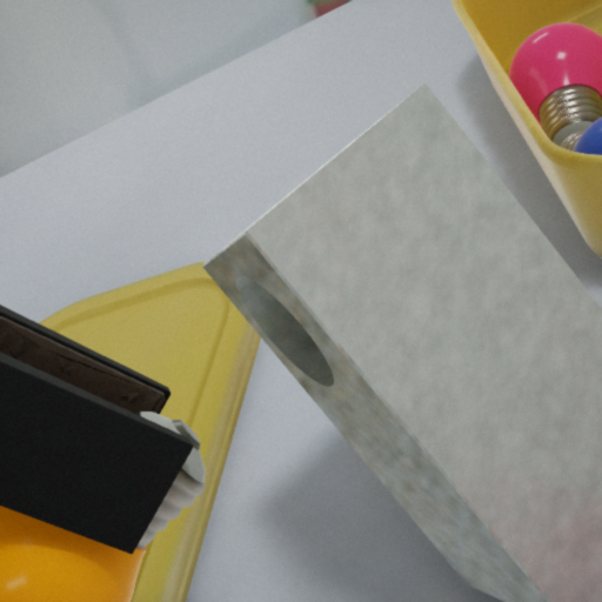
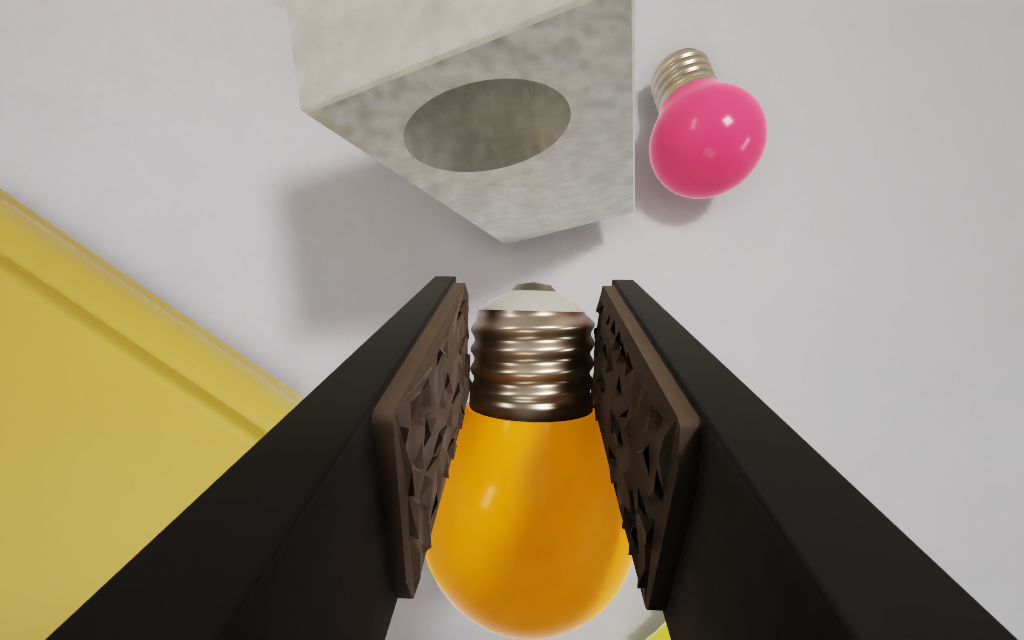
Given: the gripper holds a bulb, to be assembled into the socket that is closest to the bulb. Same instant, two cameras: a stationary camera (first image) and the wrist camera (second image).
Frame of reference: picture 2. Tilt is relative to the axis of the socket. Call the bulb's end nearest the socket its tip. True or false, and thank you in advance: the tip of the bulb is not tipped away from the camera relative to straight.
True

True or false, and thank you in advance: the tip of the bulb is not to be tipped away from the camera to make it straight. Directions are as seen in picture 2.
False

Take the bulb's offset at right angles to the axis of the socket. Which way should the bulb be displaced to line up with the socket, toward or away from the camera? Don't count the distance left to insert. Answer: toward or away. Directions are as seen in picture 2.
toward

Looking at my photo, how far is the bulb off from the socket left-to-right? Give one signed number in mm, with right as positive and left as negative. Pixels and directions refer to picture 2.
+4 mm

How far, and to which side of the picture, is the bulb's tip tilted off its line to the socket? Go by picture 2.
12° to the right

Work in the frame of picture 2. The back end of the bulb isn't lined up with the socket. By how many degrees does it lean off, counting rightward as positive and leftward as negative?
-12°
